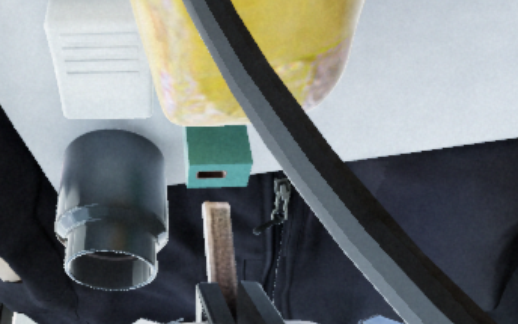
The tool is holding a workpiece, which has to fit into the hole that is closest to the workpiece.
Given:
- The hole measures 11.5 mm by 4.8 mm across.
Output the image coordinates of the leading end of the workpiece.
(215, 203)
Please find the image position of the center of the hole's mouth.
(211, 174)
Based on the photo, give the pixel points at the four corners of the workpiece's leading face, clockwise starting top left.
(203, 200), (229, 201), (227, 205), (201, 204)
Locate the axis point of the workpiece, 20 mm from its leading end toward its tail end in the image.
(219, 250)
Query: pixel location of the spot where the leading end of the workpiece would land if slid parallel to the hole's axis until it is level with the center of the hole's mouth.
(211, 172)
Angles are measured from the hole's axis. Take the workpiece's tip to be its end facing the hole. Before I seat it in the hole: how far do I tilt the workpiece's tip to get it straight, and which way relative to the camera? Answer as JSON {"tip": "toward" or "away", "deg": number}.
{"tip": "away", "deg": 9}
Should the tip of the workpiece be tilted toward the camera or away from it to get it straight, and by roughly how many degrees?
Away from the camera, 9°
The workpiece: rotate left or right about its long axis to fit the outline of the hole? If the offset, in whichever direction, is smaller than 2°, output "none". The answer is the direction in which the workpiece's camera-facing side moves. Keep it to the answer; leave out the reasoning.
left
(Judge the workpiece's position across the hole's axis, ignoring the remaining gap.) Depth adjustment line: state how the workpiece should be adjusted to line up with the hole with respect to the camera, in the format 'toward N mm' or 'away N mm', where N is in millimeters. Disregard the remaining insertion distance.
away 1.9 mm
